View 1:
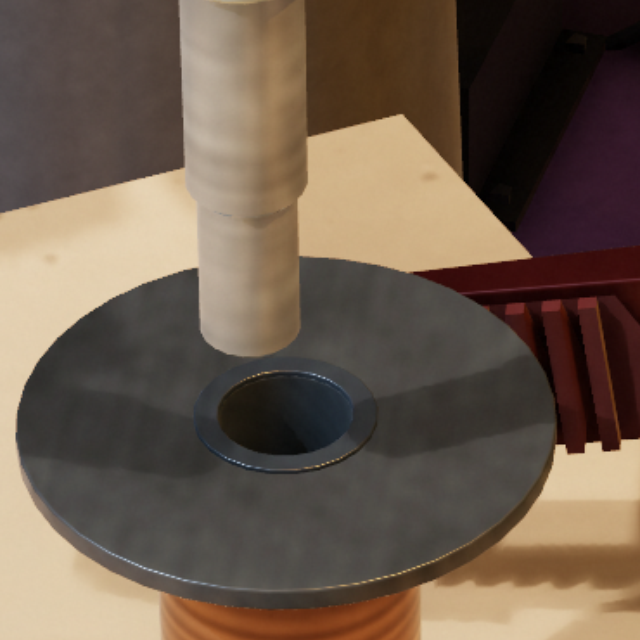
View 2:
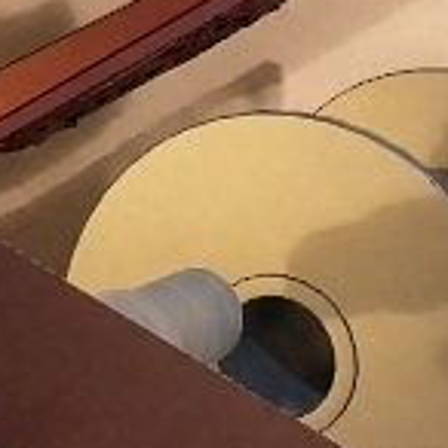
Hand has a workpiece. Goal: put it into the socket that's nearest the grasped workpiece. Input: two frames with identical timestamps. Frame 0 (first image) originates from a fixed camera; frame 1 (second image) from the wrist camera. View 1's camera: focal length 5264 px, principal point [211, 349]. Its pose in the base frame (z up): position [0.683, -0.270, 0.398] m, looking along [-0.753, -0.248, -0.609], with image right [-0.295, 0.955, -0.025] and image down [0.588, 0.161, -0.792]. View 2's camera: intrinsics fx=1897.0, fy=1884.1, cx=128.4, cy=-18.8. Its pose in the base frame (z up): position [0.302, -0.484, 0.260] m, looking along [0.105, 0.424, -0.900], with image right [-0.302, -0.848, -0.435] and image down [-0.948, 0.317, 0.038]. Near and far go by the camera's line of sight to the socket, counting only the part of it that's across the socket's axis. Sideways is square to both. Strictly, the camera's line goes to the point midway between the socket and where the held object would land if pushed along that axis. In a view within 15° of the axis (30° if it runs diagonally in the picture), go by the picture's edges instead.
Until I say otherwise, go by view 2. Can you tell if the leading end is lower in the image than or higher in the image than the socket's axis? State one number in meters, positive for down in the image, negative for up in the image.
-0.0079

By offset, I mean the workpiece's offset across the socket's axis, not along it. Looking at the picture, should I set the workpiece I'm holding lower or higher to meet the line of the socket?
lower
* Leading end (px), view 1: [250, 333]
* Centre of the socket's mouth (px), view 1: [285, 412]
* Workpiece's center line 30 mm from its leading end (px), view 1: [244, 86]
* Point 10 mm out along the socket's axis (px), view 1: [284, 334]
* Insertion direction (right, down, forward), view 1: [0.03, 0.79, 0.61]
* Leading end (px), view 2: [202, 313]
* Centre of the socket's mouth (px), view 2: [275, 358]
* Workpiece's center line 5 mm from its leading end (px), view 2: [182, 322]
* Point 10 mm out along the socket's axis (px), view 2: [241, 378]
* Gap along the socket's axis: 0.0161 m
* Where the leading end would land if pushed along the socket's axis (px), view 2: [260, 285]
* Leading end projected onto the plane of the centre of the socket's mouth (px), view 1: [253, 459]

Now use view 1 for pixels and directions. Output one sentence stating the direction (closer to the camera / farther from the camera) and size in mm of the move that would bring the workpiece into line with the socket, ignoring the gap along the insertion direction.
Move it 7.6 mm farther from the camera.

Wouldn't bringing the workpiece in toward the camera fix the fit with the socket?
No
